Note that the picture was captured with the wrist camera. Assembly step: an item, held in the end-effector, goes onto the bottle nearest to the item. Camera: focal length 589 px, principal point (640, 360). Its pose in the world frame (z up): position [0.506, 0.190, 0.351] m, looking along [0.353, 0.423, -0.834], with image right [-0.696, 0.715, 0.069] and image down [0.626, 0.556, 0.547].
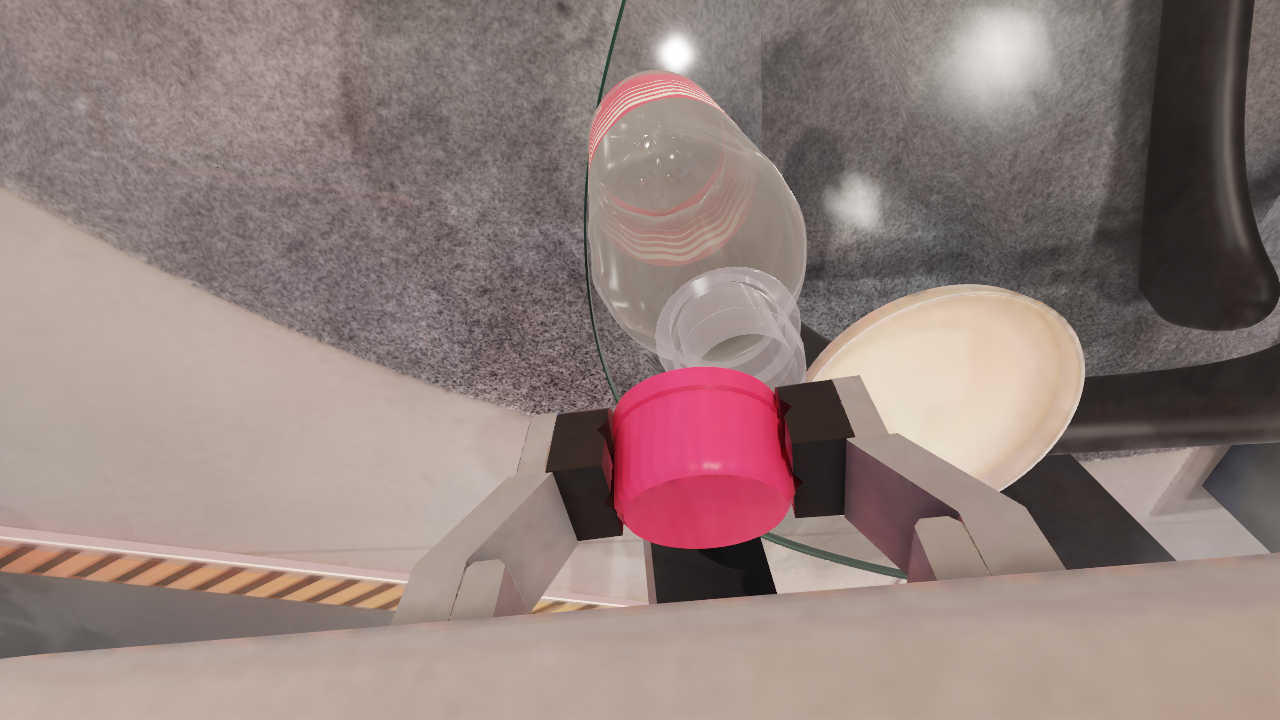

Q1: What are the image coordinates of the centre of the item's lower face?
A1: (695, 419)

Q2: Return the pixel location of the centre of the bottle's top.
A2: (744, 380)

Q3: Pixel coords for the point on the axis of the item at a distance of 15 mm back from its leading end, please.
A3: (702, 492)

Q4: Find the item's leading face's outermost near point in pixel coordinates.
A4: (673, 369)

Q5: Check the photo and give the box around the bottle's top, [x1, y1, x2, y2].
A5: [681, 325, 807, 428]

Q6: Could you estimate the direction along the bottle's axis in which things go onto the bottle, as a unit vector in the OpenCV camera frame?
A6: [-0.07, -0.55, 0.83]

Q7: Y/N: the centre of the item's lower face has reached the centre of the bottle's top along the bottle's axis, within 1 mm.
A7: No

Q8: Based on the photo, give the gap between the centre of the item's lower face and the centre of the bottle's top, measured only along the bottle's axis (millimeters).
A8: 10.0 mm

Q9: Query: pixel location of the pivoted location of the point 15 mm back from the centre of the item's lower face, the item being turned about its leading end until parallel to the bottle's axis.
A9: (708, 476)

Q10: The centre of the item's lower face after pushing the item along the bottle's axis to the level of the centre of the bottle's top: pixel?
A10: (688, 388)

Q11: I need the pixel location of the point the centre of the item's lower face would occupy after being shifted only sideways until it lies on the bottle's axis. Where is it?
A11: (756, 410)

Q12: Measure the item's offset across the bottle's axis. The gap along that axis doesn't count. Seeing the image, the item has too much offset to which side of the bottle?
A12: The left

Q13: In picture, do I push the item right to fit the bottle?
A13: Yes

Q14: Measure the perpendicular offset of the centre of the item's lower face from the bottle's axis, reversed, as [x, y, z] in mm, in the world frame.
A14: [-9.0, 7.2, 0.0]

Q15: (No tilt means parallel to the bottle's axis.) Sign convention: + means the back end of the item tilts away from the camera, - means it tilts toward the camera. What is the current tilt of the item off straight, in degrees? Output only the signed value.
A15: +15

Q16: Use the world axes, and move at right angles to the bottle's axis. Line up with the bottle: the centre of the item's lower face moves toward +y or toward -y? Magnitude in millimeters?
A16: +y, 7.2 mm

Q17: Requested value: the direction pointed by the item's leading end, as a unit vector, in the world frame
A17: [-0.23, -0.16, -0.96]

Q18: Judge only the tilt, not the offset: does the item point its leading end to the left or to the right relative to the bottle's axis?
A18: Right

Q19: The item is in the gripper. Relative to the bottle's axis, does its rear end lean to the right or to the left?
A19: Left

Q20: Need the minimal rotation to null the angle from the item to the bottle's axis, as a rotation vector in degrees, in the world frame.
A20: [9, -13, 0]
